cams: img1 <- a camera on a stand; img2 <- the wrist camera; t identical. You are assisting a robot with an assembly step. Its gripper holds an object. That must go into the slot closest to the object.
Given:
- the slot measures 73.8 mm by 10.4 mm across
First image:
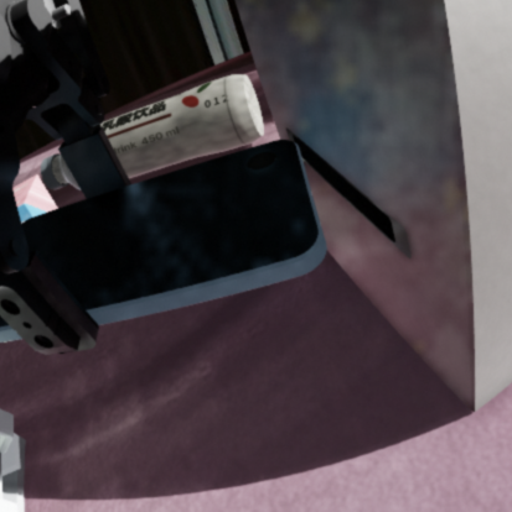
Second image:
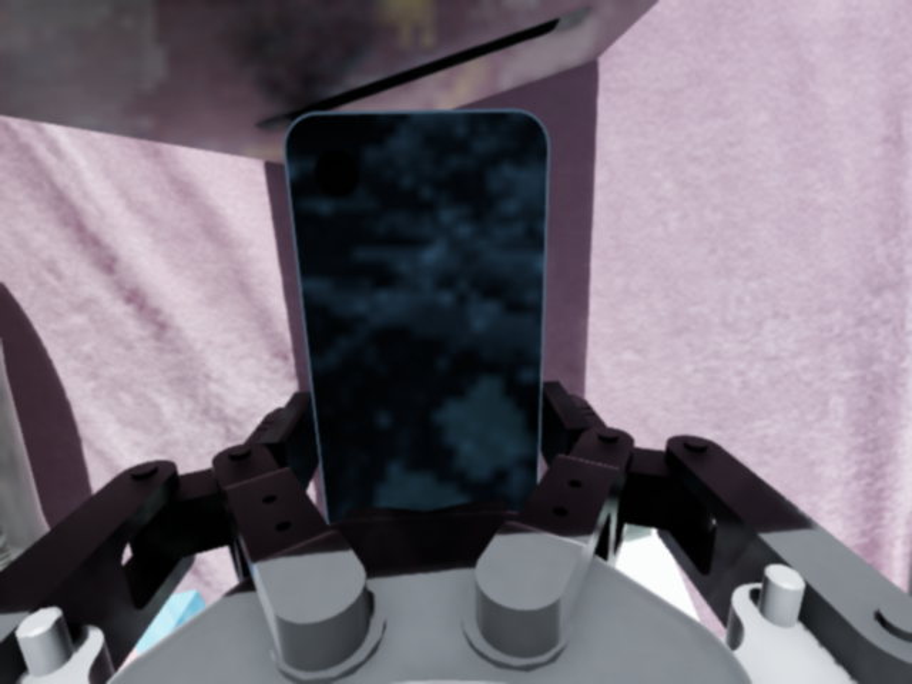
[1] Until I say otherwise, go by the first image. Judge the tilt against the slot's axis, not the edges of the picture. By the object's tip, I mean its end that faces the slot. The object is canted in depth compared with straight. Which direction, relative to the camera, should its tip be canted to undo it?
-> Away from the camera
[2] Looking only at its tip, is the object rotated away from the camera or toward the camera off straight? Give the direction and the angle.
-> Toward the camera, 12°
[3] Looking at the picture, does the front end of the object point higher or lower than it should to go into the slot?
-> lower
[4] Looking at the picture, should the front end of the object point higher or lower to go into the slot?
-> higher
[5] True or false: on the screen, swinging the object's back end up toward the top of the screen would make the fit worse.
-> True
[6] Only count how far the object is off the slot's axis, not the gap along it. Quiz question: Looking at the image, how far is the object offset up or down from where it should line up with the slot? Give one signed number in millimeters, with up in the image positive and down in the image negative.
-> +0.8 mm
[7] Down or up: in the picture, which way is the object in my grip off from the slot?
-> up
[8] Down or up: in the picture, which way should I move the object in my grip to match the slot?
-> down
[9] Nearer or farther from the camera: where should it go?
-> nearer
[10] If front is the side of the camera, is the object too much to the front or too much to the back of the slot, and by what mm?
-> Too much to the back, 3.9 mm.
